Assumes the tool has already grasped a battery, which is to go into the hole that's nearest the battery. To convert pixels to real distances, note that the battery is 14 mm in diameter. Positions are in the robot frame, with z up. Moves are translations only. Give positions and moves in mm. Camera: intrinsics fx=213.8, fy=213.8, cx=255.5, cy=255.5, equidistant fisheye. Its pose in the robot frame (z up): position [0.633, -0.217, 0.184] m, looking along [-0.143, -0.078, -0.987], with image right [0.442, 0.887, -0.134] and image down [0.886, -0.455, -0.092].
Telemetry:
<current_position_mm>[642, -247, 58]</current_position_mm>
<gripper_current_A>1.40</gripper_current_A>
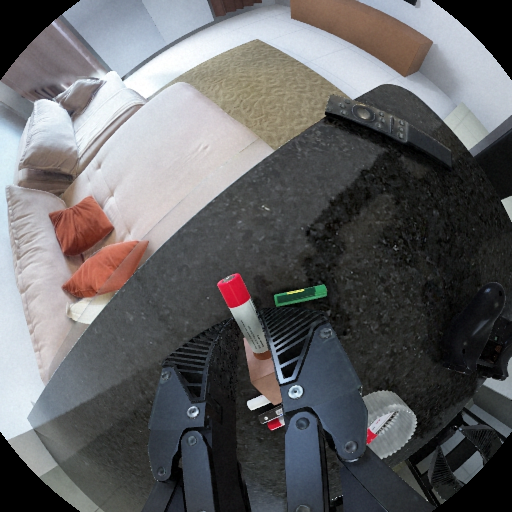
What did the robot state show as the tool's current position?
[642, -247, 58]

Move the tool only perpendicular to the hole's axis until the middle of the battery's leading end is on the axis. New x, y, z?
[643, -245, 59]
